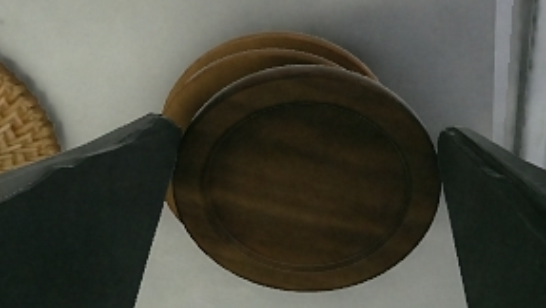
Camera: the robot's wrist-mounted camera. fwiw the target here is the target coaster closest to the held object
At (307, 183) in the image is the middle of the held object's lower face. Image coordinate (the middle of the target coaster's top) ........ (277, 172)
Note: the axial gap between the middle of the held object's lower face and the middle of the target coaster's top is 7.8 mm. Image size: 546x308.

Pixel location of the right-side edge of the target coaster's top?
(401, 183)
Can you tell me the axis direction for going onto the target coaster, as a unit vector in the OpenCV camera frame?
[0.00, -0.41, 0.91]
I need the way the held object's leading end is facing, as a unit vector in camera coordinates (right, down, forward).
[0.00, -0.43, 0.90]
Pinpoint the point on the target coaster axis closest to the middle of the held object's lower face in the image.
(275, 184)
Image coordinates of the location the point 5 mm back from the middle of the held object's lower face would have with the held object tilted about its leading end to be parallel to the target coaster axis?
(307, 191)
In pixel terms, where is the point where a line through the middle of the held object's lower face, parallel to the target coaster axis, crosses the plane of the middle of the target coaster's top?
(308, 170)
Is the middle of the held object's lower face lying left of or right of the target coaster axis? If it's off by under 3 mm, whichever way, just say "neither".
Right
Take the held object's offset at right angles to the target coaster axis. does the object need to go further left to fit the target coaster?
yes
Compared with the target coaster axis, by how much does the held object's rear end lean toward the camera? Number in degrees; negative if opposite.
-1.2
